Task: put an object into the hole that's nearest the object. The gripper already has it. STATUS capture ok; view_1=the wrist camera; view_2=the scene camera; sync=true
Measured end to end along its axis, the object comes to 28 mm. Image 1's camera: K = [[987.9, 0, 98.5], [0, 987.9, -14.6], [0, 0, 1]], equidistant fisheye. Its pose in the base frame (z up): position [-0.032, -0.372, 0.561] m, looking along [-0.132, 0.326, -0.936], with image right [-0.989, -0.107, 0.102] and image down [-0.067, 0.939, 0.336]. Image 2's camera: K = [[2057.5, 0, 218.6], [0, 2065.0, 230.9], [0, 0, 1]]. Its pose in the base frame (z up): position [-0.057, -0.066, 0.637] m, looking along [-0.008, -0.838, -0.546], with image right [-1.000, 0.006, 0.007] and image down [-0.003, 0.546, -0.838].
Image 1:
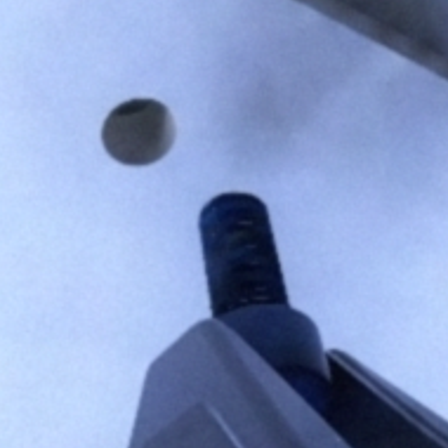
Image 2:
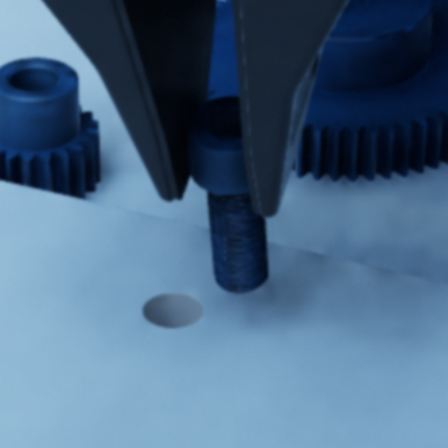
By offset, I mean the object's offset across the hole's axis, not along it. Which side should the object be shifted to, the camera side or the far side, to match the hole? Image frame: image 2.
The far side, 5 mm.

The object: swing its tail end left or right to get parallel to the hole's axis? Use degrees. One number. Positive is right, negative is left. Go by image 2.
4

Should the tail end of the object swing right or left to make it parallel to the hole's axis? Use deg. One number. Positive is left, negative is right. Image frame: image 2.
-4

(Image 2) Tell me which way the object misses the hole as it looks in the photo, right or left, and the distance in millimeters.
Right, 10 millimeters

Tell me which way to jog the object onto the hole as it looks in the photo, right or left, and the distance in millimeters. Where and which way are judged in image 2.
Left, 10 millimeters

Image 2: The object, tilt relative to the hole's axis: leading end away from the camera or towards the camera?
away

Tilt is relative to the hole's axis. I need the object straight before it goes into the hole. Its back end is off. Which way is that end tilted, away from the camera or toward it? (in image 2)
Toward the camera.
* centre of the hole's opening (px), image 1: (140, 133)
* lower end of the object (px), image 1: (232, 215)
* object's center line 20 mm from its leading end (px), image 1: (257, 344)
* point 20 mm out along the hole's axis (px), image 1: (167, 225)
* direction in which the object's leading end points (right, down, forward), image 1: [-0.02, -0.46, 0.89]
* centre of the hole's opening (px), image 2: (173, 309)
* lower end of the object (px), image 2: (241, 274)
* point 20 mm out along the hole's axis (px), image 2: (172, 196)
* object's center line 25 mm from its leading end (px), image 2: (231, 139)
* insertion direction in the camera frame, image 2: [-0.01, 0.84, 0.55]
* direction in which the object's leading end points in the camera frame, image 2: [0.06, 0.75, 0.66]
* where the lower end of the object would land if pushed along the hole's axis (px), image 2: (240, 329)
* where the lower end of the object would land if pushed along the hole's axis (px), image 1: (215, 172)

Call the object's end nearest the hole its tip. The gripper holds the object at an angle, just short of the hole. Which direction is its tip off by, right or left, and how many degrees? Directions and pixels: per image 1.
Right, 7 degrees

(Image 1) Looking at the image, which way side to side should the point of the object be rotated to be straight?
Left
